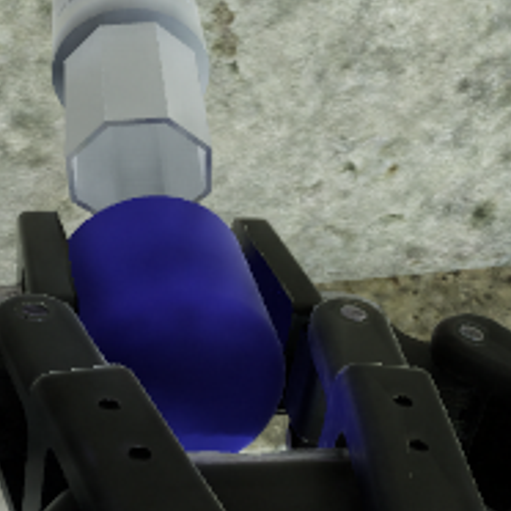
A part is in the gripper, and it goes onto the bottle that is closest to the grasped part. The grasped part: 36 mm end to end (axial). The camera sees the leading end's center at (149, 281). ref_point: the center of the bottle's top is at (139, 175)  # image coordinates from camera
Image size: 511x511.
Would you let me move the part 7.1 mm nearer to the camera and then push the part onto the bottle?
No. Swing the part's tail end 6° to the left and 15° further from the camera, pivoting on its leading end. Then make that move, and slide it straight on.
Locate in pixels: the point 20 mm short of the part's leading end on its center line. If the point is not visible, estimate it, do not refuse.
(167, 348)
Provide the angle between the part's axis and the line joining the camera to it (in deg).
35
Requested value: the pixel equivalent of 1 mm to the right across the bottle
5.1
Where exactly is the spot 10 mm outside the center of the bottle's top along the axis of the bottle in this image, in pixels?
(142, 211)
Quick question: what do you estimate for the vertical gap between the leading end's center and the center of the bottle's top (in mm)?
21.4
